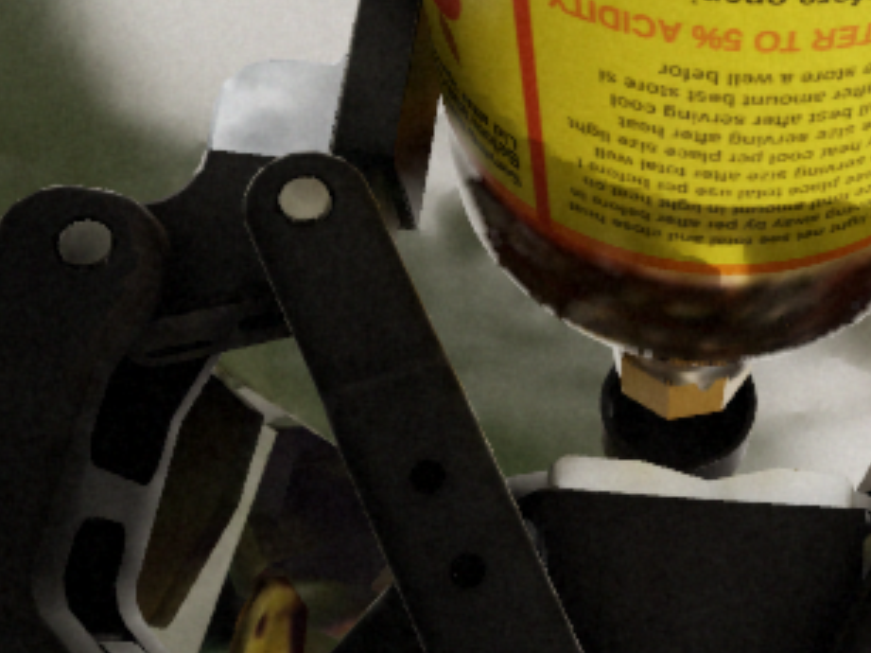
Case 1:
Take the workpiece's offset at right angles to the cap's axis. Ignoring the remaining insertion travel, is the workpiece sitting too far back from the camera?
Yes.

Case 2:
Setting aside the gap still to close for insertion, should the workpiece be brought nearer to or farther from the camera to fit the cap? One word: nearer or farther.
nearer
